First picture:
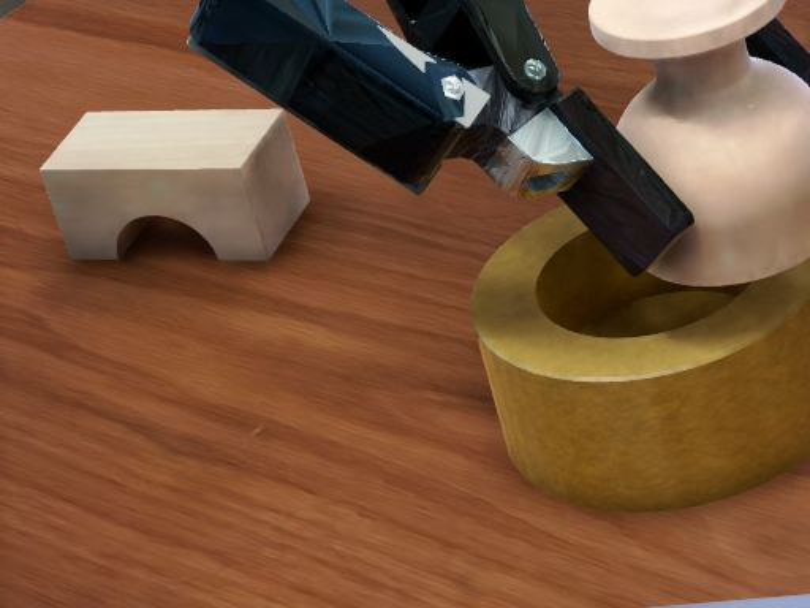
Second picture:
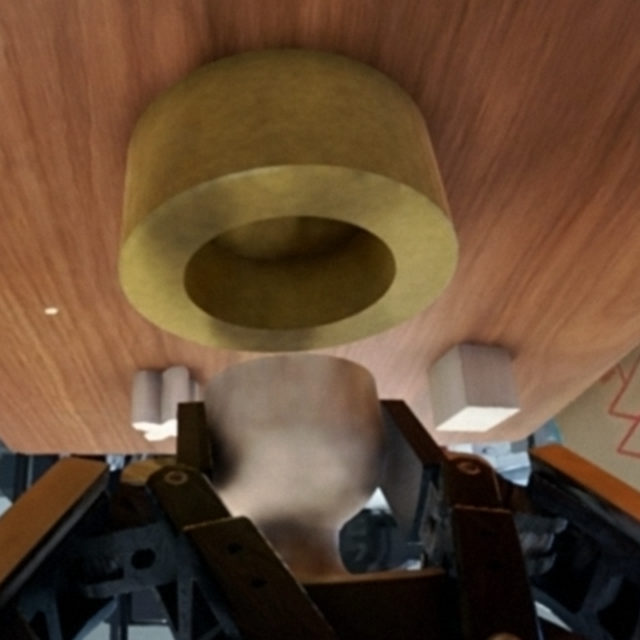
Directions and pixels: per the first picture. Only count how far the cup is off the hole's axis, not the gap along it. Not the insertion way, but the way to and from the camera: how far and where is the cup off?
17.8 mm too close to the camera
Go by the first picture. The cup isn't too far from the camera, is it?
No, it isn't.
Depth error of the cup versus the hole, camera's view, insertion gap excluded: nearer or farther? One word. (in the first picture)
nearer
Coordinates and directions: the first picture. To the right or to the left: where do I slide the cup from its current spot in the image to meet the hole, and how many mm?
To the left, 21.3 mm
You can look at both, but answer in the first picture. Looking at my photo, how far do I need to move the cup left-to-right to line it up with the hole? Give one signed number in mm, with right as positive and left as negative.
-21.3 mm
